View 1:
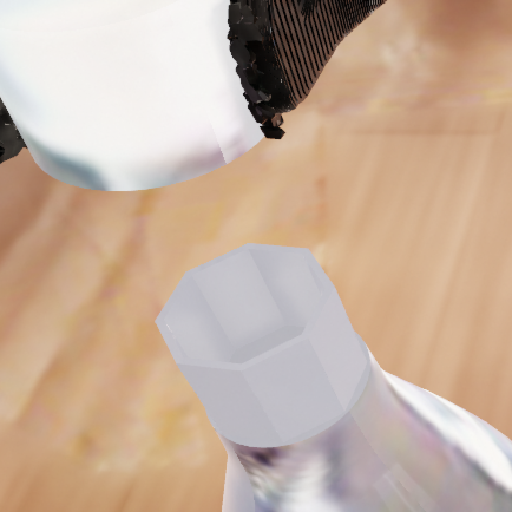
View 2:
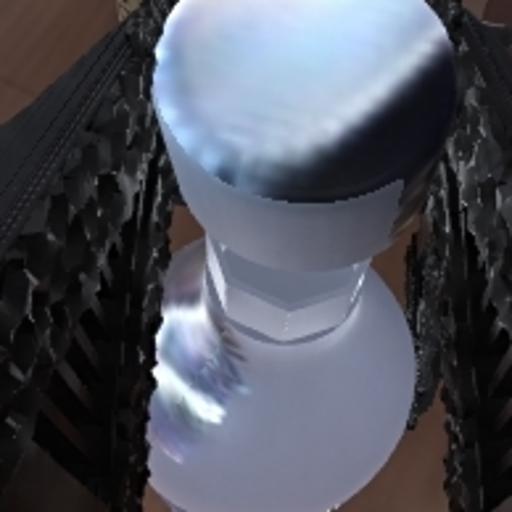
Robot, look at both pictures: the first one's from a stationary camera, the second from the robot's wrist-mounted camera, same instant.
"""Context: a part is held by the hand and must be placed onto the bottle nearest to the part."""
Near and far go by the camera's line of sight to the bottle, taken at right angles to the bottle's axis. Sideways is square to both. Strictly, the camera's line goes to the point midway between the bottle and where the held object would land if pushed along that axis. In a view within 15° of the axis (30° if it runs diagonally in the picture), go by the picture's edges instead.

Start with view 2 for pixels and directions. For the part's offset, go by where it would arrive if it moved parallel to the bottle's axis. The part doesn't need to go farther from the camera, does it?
Yes, it does.
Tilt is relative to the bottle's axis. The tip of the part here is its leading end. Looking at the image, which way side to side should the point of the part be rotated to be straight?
Left
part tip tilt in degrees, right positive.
4
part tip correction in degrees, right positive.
-4
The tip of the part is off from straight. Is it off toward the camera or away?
away
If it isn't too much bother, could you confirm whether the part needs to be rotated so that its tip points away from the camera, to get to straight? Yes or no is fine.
No
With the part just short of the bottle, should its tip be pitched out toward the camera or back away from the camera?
Out toward the camera
